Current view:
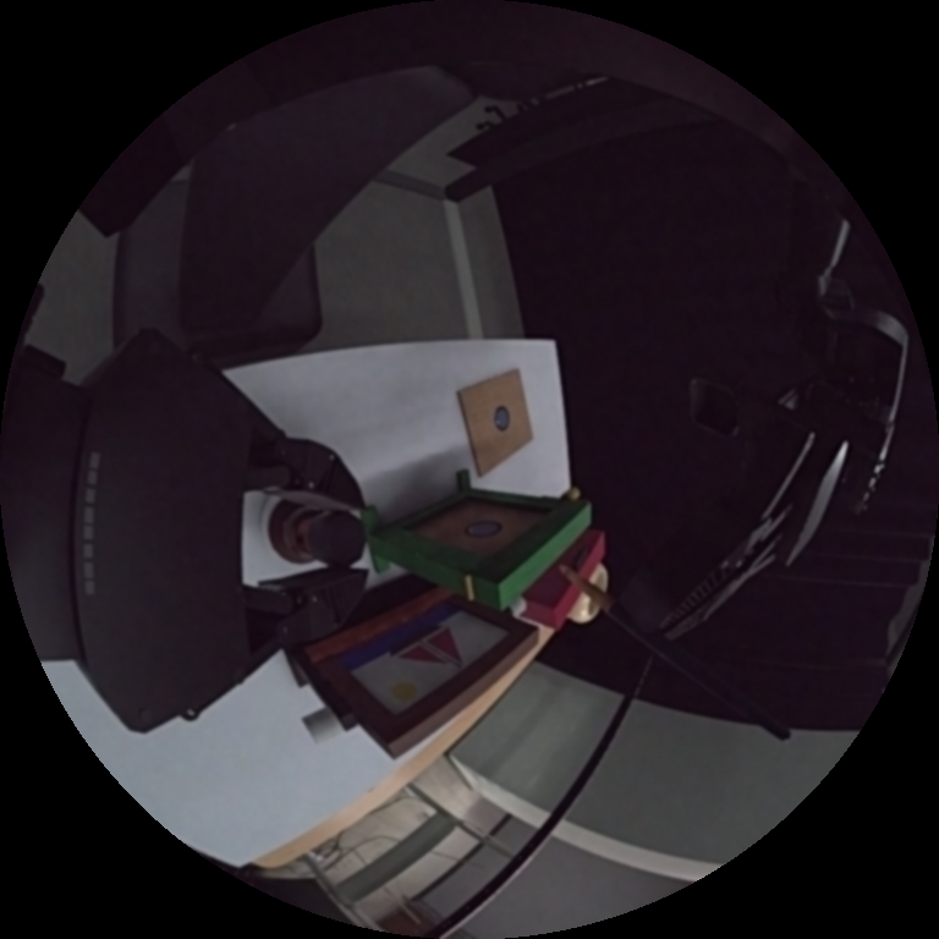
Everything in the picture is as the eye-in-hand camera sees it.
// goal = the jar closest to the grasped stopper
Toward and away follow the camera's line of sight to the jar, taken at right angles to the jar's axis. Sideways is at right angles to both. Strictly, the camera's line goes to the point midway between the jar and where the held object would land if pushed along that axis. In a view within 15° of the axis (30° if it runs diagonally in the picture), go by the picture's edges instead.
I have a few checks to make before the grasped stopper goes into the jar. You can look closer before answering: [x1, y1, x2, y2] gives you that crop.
[260, 480, 390, 610]
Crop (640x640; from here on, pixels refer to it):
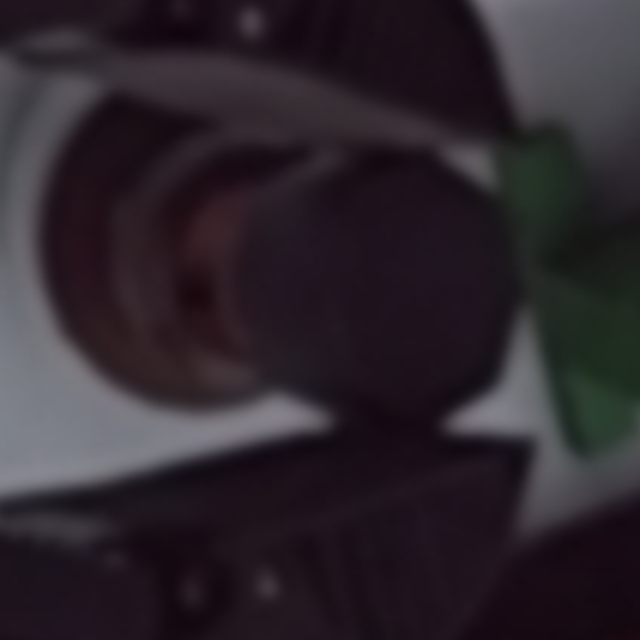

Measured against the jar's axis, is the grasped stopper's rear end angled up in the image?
yes

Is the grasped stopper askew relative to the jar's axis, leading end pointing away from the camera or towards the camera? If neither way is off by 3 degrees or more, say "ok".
towards

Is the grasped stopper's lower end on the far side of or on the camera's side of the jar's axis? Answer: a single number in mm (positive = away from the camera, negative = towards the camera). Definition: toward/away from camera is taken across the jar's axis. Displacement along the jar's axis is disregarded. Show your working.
Leading end at (274, 287), jar at (261, 271)
Gap along the axis ≈ 10.4 mm
Pushed straight in, it lands at (245, 267)
Its miss has a component of 15.5 px towards the camera
Scale that way ≈ 6.96 px/mm
Offset = 15.5 / 6.96 = 2.2 mm
=> -2.2

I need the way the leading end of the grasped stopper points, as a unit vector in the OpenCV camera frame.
[-0.91, 0.13, 0.40]
